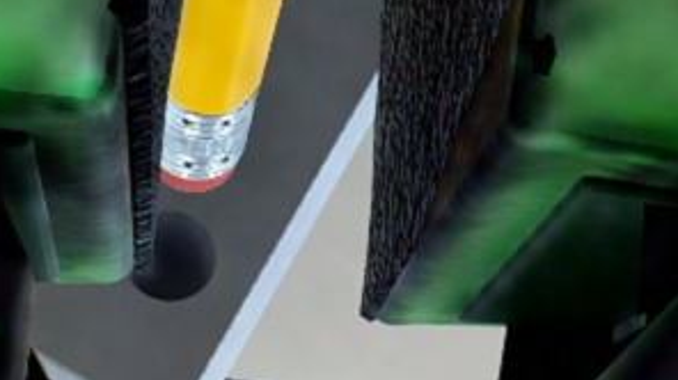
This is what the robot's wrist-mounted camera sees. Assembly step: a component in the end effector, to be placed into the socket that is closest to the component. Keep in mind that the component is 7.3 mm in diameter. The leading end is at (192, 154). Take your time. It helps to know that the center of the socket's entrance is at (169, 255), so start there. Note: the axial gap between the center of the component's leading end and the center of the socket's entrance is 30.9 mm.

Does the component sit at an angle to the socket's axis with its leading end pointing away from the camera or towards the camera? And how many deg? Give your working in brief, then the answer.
If it were straight, the component would be seen about 21° from end-on
It's seen about 21° from end-on
Its tail end leans 21 - 21 = 0°
=> 0°
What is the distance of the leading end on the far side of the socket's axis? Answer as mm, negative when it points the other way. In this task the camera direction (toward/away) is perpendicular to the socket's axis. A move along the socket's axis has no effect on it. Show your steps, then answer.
Leading end at (192, 154), socket at (169, 255)
Gap along the axis ≈ 30.9 mm
Pushed straight in, it lands at (162, 276)
Its miss has a component of 21.9 px towards the camera
Scale that way ≈ 10.7 px/mm
Offset = 21.9 / 10.7 = 2.0 mm
=> -2.0
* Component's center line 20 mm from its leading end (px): (214, 46)
